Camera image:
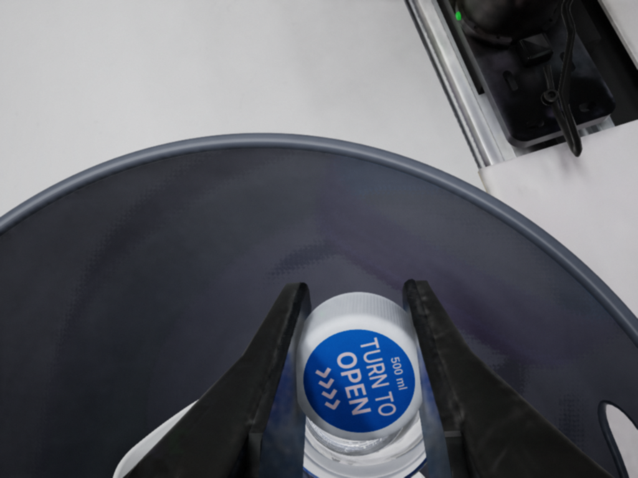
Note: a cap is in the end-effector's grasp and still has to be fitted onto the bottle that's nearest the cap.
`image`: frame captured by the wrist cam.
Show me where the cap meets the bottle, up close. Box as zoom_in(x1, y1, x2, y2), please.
zoom_in(190, 198, 470, 478)
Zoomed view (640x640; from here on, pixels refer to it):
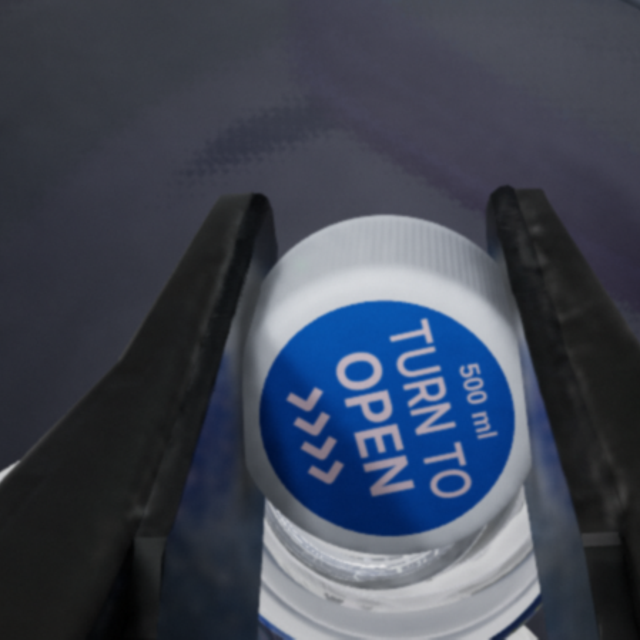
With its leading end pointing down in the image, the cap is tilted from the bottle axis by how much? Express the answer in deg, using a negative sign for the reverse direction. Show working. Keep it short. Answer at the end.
Leading end at [387, 351]
10 mm back along its center line: [386, 391]
If it were straight, that would be at [383, 344]
The difference has a component of 46.3 px down in the image
At about 10.12 px/mm, that's 46.3 / 10.12 = 4.6 mm
Its rear end leans asin(4.6 / 10) = 27° that way, so its leading end points up in the image
Final answer: -27
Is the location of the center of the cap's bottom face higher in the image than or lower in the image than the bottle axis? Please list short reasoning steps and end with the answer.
Leading end at [387, 351], bottle at [366, 458]
Gap along the axis ≈ 10.4 mm
Pushed straight on, it lands at [390, 357]
Its miss has a component of 100.4 px up in the image
Scale that way ≈ 8.91 px/mm
Offset = 100.4 / 8.91 = 11.3 mm
Final answer: higher
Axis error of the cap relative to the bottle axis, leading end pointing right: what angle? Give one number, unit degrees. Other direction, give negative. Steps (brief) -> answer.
Leading end at [387, 351]
10 mm back along its center line: [386, 391]
If it were straight, that would be at [383, 344]
The difference has a component of 2.1 px right
At about 9.93 px/mm, that's 2.1 / 9.93 = 0.2 mm
Its rear end leans asin(0.2 / 10) = 1° that way, so its leading end points left
Final answer: -1
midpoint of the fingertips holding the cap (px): [374, 180]
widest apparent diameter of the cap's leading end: 287 px
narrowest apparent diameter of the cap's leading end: 266 px
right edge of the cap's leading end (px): [531, 349]
